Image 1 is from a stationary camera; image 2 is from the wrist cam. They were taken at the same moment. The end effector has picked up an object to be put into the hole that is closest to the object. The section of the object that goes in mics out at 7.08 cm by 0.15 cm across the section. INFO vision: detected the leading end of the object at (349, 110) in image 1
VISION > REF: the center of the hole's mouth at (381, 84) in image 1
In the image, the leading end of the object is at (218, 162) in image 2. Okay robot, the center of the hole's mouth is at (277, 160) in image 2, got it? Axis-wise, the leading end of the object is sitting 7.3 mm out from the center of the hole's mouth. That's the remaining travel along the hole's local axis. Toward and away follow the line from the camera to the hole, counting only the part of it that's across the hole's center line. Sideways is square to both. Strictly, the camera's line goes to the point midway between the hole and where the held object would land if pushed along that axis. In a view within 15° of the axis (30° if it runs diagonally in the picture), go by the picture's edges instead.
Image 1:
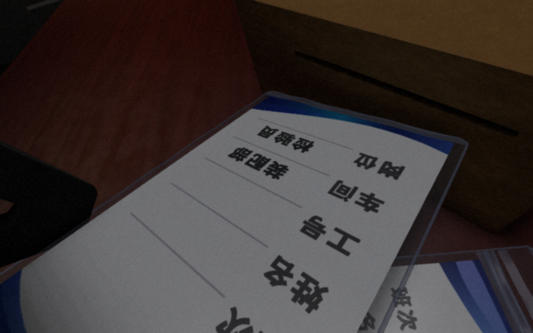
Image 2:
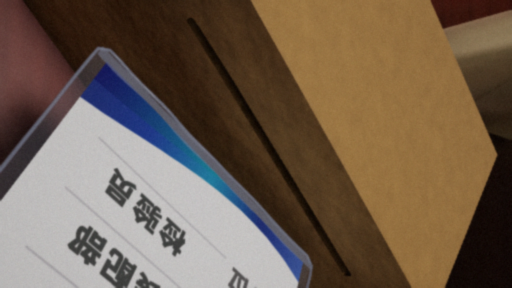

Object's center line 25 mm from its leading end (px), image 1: (308, 150)
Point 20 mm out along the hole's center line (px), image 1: (342, 125)
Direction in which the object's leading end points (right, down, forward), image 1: [0.63, -0.57, 0.52]
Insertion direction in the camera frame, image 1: [0.69, -0.67, 0.27]
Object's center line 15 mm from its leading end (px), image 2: (197, 212)
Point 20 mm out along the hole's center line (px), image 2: (229, 222)
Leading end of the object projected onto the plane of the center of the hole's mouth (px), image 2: (236, 142)
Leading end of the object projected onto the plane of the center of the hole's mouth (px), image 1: (361, 97)
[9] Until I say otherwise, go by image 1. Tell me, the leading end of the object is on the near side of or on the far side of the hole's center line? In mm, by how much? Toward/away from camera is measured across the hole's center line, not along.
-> 10 mm to the far side
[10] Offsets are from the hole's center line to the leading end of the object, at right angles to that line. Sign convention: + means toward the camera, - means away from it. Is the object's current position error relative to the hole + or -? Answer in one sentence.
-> The error is -.
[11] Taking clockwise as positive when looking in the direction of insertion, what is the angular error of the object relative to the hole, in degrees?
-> -6°
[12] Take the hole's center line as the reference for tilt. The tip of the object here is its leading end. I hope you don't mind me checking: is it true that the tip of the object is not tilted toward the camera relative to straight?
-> Yes
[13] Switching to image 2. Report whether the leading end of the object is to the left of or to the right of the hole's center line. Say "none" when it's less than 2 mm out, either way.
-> Left
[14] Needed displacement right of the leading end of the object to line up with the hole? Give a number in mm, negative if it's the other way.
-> 10
